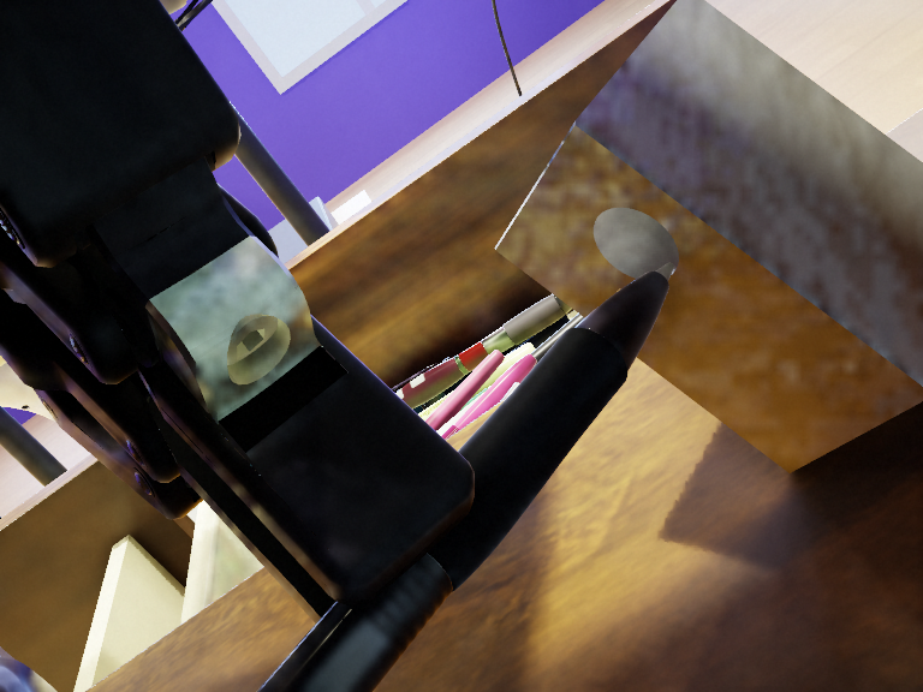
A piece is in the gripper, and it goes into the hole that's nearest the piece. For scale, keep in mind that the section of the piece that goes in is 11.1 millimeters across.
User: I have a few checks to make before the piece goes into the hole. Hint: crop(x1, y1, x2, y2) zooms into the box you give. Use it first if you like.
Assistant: crop(510, 110, 830, 430)
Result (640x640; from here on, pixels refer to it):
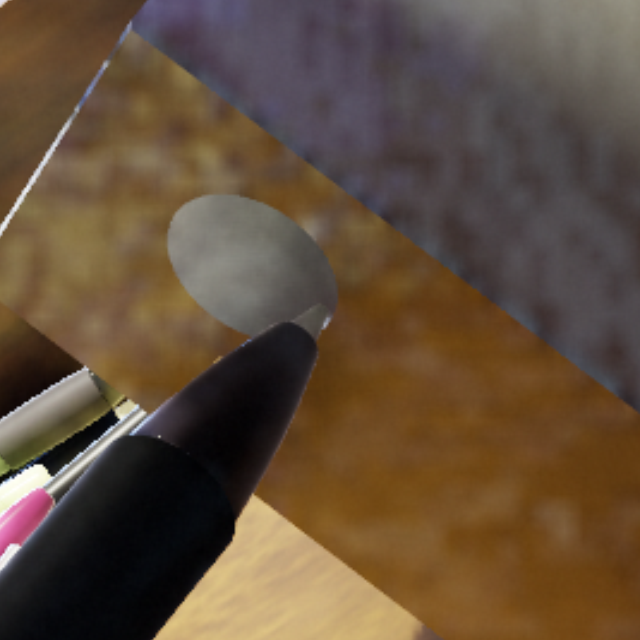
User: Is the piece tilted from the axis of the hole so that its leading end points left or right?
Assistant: Right
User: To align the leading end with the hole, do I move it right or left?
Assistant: Left
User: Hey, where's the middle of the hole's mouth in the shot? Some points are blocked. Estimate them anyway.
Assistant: x=250, y=269
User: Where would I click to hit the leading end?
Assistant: x=323, y=308
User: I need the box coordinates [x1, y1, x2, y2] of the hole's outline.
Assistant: [167, 194, 338, 341]
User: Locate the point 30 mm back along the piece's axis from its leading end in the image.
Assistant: x=103, y=572
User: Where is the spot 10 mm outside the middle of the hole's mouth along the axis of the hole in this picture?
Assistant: x=190, y=354
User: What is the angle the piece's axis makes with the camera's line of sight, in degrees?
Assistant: 50°
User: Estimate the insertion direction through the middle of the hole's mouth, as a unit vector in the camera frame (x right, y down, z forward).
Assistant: [0.54, -0.68, 0.50]
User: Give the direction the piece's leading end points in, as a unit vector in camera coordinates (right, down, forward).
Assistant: [0.60, -0.64, 0.48]
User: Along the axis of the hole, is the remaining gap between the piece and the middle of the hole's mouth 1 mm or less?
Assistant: Yes
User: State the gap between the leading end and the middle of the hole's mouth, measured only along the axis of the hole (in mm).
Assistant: 0.6 mm
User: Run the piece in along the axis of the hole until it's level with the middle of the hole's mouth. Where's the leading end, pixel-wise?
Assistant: x=326, y=303
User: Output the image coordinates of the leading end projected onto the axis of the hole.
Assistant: x=247, y=274
